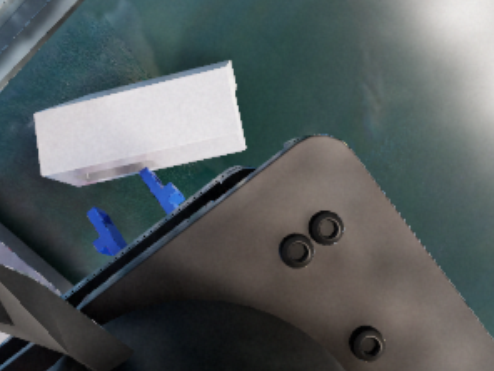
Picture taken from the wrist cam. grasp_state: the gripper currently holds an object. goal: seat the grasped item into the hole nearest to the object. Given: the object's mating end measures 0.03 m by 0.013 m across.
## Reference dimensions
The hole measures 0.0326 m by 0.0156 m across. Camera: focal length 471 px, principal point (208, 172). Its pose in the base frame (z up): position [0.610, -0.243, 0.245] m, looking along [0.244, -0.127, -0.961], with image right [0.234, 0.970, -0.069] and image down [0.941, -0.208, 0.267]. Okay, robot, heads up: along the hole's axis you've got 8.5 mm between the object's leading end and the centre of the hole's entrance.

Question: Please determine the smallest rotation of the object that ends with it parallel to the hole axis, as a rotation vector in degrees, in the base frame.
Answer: [11, 8, -24]

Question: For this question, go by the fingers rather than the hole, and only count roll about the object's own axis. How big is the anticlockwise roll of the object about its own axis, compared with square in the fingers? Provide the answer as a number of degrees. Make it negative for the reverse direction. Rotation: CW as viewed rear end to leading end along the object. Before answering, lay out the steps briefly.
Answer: Across its leading end, its midline runs from (91, 214) to (149, 169)
Square in the fingers, that would run from (91, 214) to (150, 169)
So it's rolled about 1° anticlockwise
So: 1

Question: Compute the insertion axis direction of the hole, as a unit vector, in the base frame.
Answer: [-0.91, 0.00, -0.42]

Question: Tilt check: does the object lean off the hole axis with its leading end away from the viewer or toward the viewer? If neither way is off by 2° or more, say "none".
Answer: Away

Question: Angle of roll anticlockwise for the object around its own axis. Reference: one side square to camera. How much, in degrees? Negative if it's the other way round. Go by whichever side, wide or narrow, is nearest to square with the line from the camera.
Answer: 11

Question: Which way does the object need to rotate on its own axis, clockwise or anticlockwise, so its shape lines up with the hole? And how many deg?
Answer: 0°

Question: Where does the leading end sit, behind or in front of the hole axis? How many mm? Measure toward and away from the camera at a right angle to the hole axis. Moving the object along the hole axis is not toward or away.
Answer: Unclear from this view: somewhere between 11.0 mm in front and 3.0 mm behind. I'd look again from closer, or from another side.

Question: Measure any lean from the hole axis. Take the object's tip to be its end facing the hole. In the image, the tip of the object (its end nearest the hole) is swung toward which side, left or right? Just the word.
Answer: left

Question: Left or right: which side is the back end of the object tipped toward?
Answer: Right
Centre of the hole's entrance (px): (118, 171)
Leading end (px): (120, 191)
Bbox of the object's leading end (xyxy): [85, 165, 154, 217]
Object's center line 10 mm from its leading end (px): (133, 210)
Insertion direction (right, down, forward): [-0.18, -0.97, 0.18]
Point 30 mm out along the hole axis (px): (129, 244)
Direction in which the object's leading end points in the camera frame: [-0.57, -0.74, 0.35]
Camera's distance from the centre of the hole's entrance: 19.6 cm
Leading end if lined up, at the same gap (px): (121, 191)
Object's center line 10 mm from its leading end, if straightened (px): (124, 216)
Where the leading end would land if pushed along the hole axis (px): (117, 171)
